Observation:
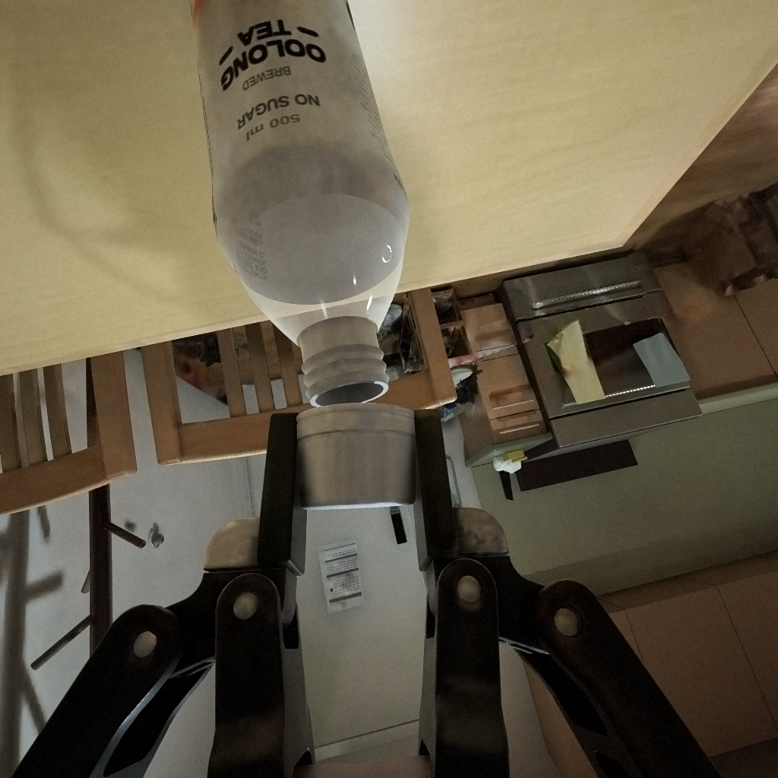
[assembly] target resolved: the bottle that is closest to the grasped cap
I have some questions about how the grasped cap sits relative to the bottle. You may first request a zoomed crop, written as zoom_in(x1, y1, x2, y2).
zoom_in(250, 260, 510, 520)
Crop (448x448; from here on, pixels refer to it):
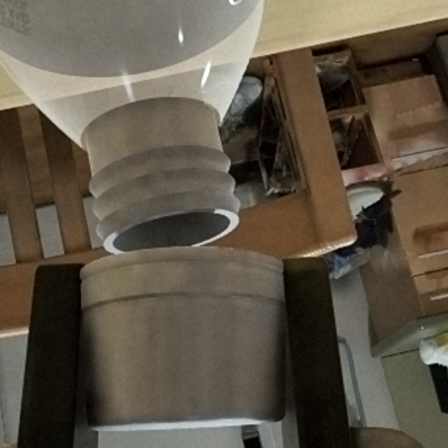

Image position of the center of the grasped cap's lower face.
[184, 273]

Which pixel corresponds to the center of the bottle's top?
[172, 234]

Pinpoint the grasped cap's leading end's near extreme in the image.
[178, 245]

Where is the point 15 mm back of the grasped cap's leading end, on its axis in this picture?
[186, 369]

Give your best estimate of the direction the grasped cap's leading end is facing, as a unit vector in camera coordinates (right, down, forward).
[-0.05, -0.95, 0.30]

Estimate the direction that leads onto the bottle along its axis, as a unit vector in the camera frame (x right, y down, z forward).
[-0.22, -0.93, 0.29]

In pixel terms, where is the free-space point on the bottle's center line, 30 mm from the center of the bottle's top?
[205, 399]

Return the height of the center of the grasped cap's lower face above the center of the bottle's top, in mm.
11

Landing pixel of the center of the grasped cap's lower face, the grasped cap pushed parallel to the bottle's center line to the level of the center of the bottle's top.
[170, 208]

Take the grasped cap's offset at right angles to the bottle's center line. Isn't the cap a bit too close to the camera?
Yes

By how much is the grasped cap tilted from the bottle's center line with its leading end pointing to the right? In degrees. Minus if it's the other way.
10

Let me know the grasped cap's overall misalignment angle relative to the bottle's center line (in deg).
10
